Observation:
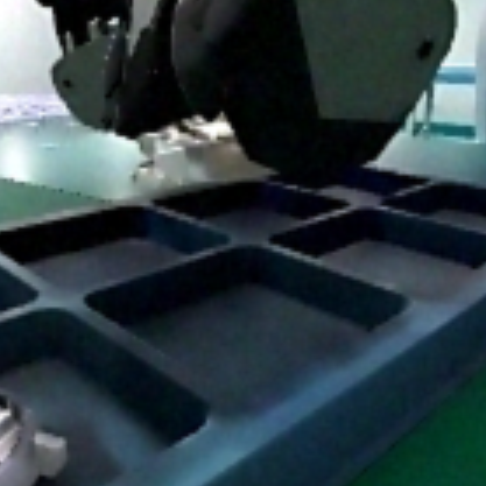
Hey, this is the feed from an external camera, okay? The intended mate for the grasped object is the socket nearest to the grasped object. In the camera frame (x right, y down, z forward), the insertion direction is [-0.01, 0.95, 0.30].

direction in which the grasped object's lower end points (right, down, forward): [0.10, 0.92, 0.39]
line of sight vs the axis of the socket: 65 degrees
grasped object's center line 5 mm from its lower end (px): [231, 142]
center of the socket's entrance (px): [247, 299]
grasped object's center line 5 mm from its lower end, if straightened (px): [233, 142]
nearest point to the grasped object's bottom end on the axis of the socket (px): [248, 169]
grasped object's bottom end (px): [233, 161]

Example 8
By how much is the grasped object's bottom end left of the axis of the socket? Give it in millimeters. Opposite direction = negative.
3.5

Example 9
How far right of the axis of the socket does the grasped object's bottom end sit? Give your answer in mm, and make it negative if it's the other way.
-3.5
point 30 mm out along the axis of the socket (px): [248, 185]

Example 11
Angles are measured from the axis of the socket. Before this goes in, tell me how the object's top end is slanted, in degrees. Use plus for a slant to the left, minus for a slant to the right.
+7°

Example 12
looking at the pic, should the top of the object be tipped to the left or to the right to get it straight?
right

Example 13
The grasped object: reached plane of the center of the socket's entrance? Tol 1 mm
no

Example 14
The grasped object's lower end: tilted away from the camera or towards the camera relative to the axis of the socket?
away
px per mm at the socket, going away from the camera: 1.6

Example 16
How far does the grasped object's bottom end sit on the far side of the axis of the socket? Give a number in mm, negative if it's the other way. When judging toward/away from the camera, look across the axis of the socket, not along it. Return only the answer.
10.2

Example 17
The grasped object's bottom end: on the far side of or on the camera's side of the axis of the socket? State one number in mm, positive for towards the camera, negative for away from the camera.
-10.2
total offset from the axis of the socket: 10.8 mm
